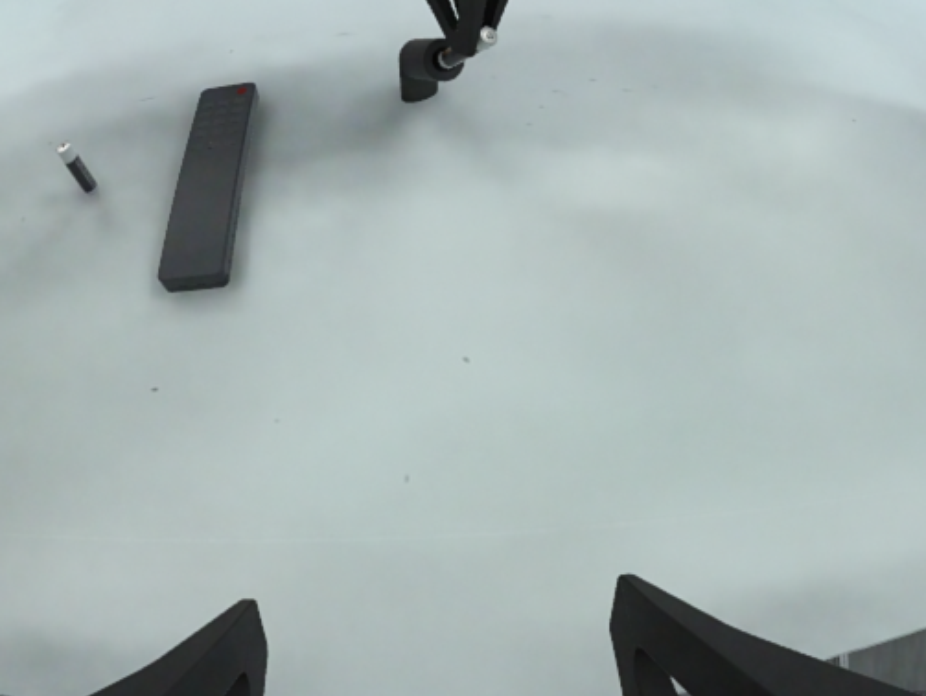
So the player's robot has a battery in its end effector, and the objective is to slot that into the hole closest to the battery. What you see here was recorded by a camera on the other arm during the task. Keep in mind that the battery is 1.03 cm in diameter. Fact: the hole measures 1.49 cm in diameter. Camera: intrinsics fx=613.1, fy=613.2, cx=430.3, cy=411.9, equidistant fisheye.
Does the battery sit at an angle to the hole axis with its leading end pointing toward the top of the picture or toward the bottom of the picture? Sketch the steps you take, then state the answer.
Leading end at (446, 60)
30 mm back along its center line: (475, 43)
If it were straight, that would be at (471, 61)
The difference has a component of 18.3 px toward the top of the picture
At about 1.89 px/mm, that's 18.3 / 1.89 = 9.7 mm
Its rear end leans asin(9.7 / 30) = 19° that way, so its leading end points toward the bottom of the picture
Final answer: down

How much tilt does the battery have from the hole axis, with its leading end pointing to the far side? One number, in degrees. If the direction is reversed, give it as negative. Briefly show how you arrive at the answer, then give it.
Leading end at (446, 60)
30 mm back along its center line: (475, 43)
If it were straight, that would be at (471, 61)
The difference has a component of 4.4 px to the far side
At about 1.78 px/mm, that's 4.4 / 1.78 = 2.5 mm
Its rear end leans asin(2.5 / 30) = 5° that way, so its leading end points to the near side
Final answer: -5

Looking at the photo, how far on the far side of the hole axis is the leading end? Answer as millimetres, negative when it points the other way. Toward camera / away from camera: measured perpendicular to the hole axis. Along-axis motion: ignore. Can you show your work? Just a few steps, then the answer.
Leading end at (446, 60), hole at (444, 59)
Gap along the axis ≈ 2.7 mm
Pushed straight in, it lands at (444, 60)
Its miss has a component of 0.4 px to the near side
Scale that way ≈ 1.67 px/mm
Offset = 0.4 / 1.67 = 0.2 mm
Final answer: -0.2
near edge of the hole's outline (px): (431, 59)
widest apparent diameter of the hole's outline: 26 px
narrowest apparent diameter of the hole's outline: 25 px
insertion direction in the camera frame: [-0.39, -0.51, 0.76]
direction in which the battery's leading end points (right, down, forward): [-0.46, -0.20, 0.86]
